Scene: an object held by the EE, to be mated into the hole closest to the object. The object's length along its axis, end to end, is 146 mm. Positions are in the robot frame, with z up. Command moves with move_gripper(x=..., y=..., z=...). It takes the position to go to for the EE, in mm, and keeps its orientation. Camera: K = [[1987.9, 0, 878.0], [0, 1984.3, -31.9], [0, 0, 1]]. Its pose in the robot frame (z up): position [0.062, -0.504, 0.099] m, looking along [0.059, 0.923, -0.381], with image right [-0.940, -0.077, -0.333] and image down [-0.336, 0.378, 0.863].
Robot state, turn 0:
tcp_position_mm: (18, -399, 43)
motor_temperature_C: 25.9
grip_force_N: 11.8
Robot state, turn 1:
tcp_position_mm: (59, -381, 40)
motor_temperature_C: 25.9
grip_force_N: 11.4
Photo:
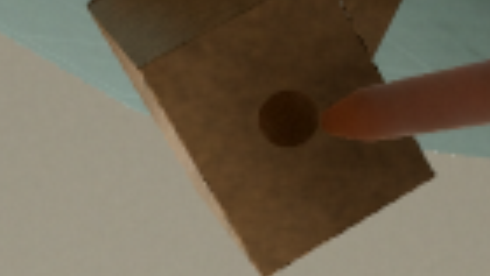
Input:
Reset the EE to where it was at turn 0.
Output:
move_gripper(x=18, y=-399, z=43)
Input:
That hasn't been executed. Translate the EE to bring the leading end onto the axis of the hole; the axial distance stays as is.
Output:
move_gripper(x=62, y=-382, z=43)
